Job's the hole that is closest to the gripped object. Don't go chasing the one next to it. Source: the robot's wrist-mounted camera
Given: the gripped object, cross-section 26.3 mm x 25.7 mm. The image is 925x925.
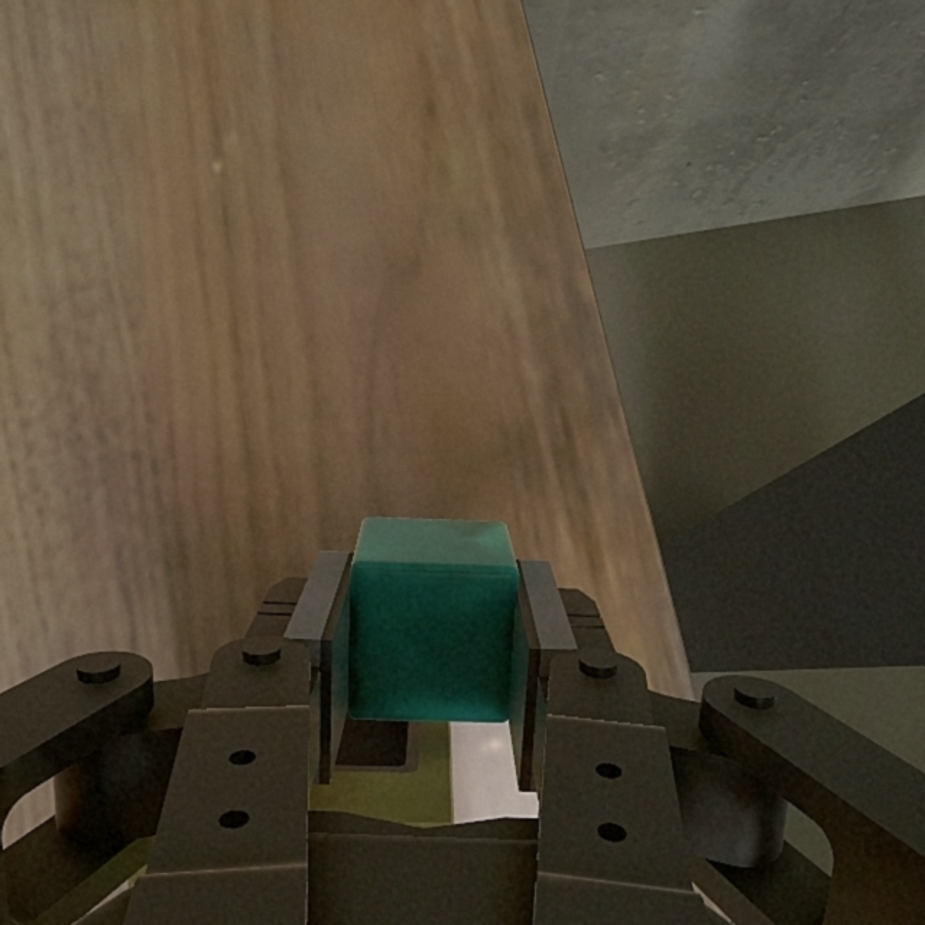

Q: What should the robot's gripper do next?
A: Swing the gripped object's rear end 6° away from the camera, pivoting on its leading end. Move the gripped object 17.4 mm left and 0.8 mm towards the camera. Then slide it straight in.
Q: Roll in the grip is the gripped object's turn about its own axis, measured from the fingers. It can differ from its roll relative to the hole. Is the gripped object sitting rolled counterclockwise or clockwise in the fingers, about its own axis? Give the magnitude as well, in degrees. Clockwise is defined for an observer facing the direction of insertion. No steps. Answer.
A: Counterclockwise, 1°
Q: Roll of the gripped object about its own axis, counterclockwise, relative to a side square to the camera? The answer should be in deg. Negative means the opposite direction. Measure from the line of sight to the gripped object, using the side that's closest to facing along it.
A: 1
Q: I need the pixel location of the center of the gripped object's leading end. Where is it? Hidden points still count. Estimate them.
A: (429,686)
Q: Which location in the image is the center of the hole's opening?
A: (327,728)
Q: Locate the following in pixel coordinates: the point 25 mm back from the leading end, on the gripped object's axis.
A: (434,550)
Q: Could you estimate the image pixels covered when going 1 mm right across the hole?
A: 5.8
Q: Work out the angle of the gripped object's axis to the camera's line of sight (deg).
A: 62°
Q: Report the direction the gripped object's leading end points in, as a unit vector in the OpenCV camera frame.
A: [-0.05, 0.97, 0.24]
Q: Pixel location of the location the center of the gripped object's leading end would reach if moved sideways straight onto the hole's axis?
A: (327,687)
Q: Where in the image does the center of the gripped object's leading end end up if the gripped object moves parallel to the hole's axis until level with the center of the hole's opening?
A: (427,726)
